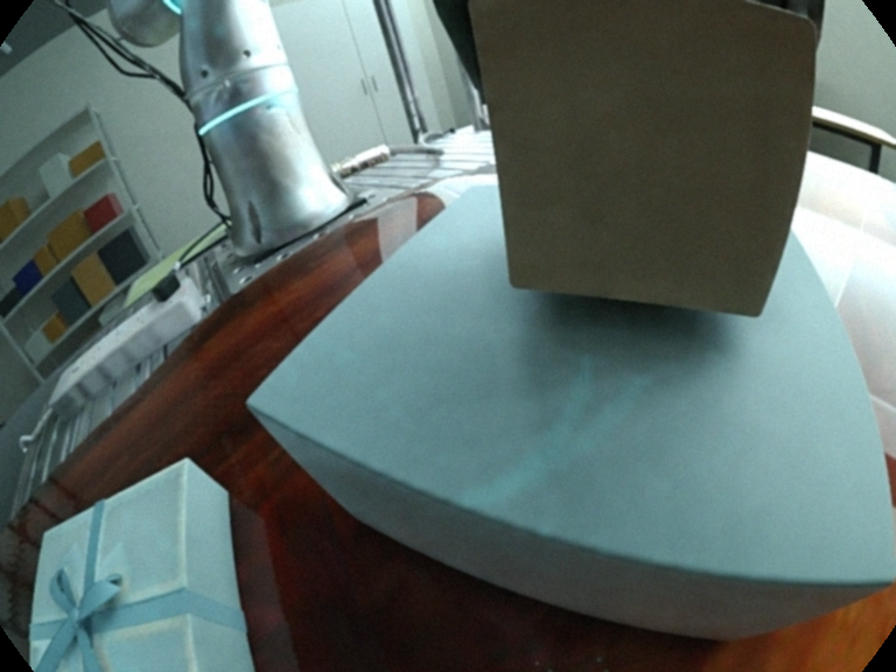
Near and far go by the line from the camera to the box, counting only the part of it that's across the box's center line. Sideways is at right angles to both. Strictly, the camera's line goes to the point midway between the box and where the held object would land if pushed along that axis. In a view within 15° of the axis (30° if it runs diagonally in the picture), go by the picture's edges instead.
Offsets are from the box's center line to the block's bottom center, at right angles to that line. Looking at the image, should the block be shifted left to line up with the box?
Yes
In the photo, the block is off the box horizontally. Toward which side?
The right side
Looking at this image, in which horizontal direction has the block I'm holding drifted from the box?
To the right.
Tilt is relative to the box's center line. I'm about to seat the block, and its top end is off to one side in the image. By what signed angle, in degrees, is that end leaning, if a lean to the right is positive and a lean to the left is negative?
4°
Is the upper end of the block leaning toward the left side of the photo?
No
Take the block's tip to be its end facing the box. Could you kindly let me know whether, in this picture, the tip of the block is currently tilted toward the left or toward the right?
The tip is tilted toward the left.
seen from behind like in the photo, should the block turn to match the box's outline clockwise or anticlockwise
clockwise
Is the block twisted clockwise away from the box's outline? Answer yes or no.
No
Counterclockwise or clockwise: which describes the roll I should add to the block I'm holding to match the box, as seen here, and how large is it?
Clockwise, 6°.
